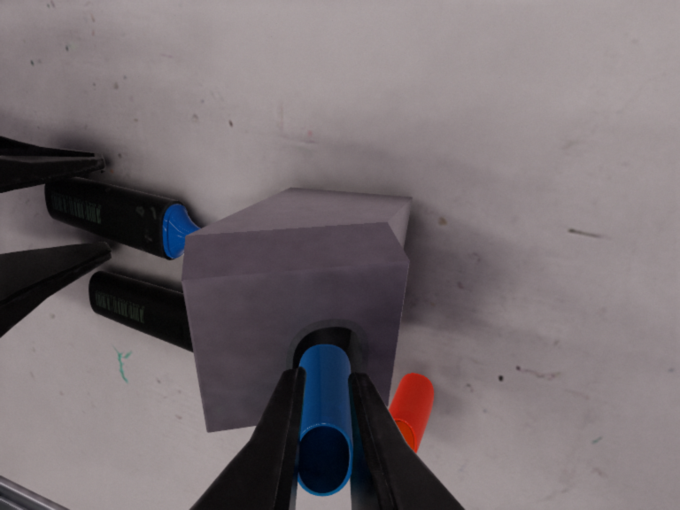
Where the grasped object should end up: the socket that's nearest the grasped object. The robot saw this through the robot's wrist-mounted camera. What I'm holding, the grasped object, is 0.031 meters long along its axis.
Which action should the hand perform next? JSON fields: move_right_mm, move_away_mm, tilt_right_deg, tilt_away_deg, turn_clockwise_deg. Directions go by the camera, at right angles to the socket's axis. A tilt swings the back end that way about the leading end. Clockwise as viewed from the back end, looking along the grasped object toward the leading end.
{"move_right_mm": 1.9, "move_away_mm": -1.3, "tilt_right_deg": 9, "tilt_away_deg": 9, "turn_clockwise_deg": 0}
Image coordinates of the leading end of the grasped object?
(324, 379)
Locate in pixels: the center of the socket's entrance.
(327, 366)
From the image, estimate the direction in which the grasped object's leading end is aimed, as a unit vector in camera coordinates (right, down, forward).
[-0.02, -0.44, 0.90]
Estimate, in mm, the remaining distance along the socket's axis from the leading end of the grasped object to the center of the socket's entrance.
3 mm
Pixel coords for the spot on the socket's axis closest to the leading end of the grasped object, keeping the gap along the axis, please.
(329, 375)
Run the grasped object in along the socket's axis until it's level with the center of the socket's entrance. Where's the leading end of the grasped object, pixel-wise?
(322, 371)
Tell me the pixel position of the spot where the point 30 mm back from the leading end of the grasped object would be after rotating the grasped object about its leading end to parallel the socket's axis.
(345, 467)
